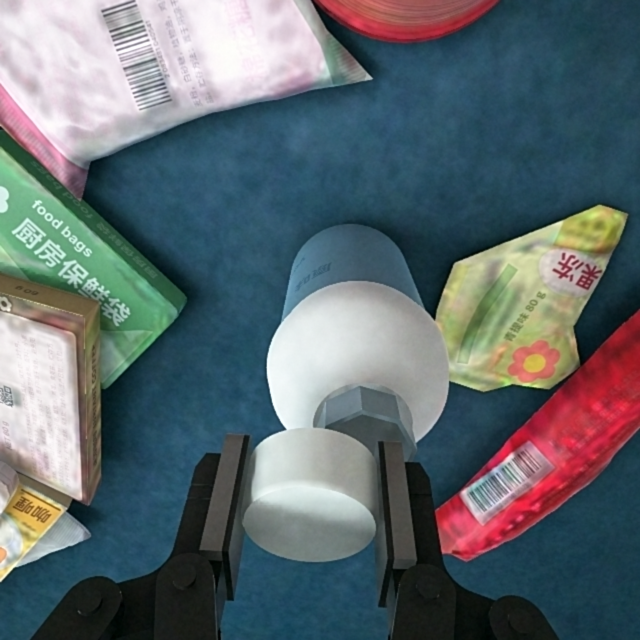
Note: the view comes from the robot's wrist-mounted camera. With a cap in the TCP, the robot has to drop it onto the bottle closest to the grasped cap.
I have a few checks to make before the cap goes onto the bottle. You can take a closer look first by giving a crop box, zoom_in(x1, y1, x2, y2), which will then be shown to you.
zoom_in(110, 250, 500, 640)
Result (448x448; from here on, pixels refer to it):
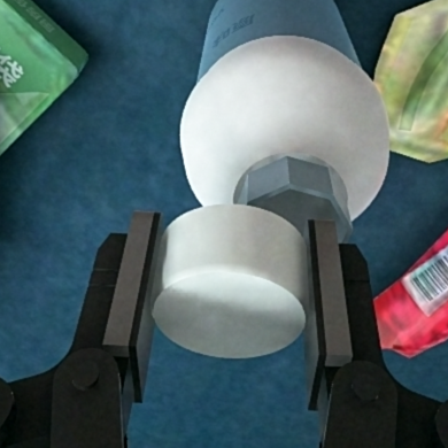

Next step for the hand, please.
Swing the cap's back end 2° right and 15° closer to the camera, pivoting on its leading end. Shift the cap 15.2 mm right and 1.4 mm farther from the camera. Then push it straight on.
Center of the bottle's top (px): (293, 234)
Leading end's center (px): (233, 253)
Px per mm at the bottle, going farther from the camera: 3.2
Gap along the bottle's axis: 9.0 mm
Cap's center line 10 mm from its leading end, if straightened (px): (232, 281)
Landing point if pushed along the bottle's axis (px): (234, 230)
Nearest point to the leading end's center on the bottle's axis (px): (295, 256)
